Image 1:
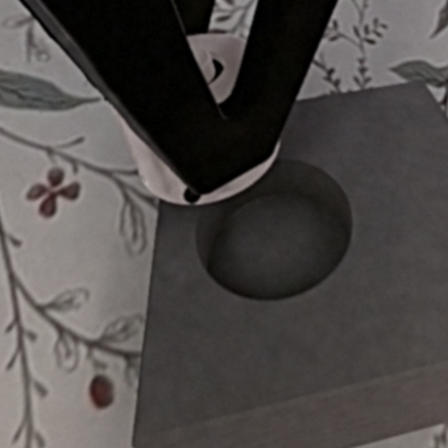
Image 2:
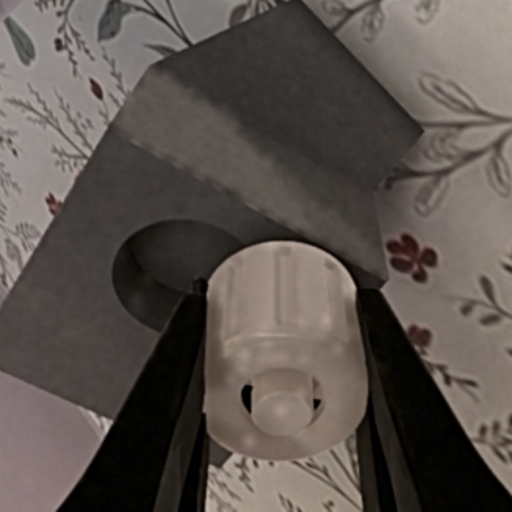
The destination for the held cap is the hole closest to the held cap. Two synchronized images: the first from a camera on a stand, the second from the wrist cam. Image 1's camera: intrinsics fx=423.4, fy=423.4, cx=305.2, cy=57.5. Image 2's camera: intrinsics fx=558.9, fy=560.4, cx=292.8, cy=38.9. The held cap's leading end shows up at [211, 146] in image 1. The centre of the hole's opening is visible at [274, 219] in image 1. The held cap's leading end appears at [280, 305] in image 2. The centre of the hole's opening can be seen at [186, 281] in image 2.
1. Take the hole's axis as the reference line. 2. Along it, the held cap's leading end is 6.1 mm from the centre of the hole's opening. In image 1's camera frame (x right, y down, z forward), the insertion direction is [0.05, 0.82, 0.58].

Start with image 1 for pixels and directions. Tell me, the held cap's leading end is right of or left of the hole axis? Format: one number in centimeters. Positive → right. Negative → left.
-0.88

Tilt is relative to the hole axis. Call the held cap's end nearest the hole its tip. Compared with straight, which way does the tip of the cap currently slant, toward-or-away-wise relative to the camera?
Toward the camera

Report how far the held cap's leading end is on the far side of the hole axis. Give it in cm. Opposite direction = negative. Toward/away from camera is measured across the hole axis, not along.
1.62
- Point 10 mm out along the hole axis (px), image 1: [268, 184]
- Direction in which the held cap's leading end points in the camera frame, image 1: [0.10, 0.83, 0.55]
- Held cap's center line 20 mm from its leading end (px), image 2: [282, 409]
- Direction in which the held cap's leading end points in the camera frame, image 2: [-0.04, -0.32, 0.95]
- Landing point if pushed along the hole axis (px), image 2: [281, 280]
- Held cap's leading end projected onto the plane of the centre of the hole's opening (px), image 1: [216, 165]

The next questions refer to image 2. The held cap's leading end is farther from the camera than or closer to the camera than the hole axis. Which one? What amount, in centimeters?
Closer, 0.34 cm

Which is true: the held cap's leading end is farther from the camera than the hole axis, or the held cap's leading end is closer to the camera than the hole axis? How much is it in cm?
Closer, 0.34 cm
